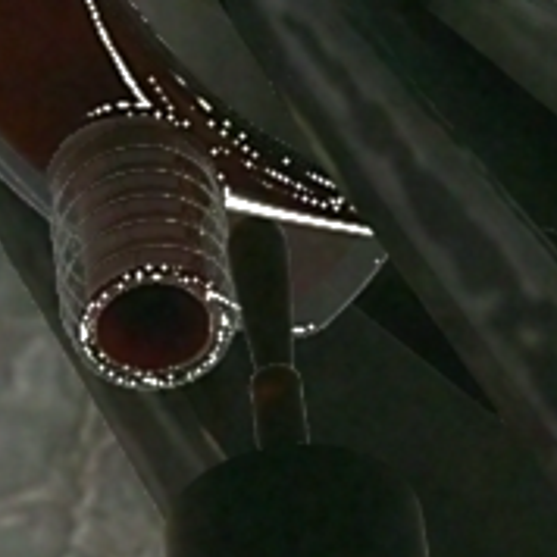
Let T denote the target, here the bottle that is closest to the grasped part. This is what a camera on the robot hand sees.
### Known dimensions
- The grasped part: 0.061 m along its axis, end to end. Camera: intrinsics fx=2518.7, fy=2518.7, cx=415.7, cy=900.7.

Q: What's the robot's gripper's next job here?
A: Shift the grasped part 7.2 mm left and 7.5 mm away from the camera. Then push it straight in.
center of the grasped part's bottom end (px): [255, 232]
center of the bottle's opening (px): [153, 328]
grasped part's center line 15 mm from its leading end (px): [275, 406]
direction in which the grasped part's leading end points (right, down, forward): [-0.11, -0.84, 0.54]
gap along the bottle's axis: 0.4 mm
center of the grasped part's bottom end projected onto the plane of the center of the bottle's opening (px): [254, 228]
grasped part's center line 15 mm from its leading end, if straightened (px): [278, 402]
